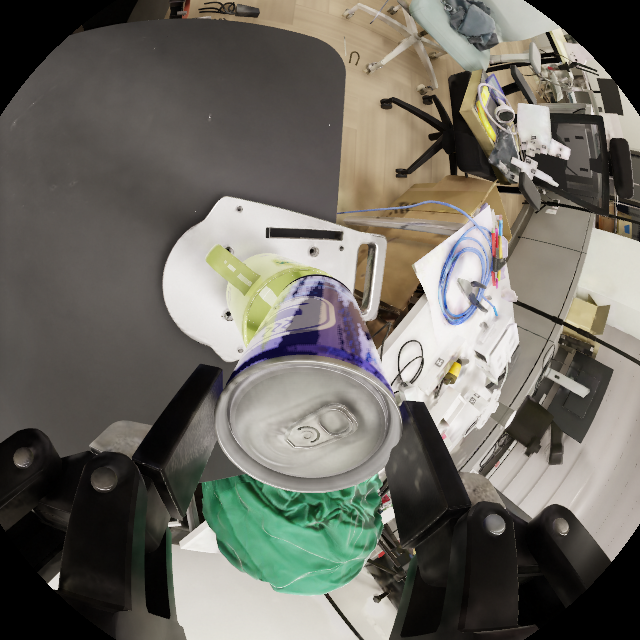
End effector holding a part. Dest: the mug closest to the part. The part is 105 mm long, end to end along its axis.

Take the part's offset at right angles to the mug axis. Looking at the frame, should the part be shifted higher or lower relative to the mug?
Lower

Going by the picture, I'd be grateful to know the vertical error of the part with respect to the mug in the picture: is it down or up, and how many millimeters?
Up, 17.3 mm

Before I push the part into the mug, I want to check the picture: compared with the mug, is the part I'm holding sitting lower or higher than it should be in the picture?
higher

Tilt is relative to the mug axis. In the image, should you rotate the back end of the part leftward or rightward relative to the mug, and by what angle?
Rightward, 27°
